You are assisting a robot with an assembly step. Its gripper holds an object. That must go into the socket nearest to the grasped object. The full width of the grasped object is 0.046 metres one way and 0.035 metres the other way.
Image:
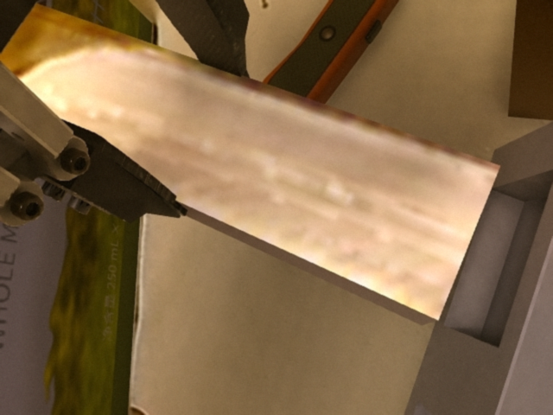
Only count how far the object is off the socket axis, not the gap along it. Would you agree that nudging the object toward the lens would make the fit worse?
No

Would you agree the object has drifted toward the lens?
No

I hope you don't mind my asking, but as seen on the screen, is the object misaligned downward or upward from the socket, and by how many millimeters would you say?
Downward, 2.9 mm

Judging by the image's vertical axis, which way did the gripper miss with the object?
Down

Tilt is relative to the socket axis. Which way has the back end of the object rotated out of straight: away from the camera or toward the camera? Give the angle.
Away from the camera, 14°
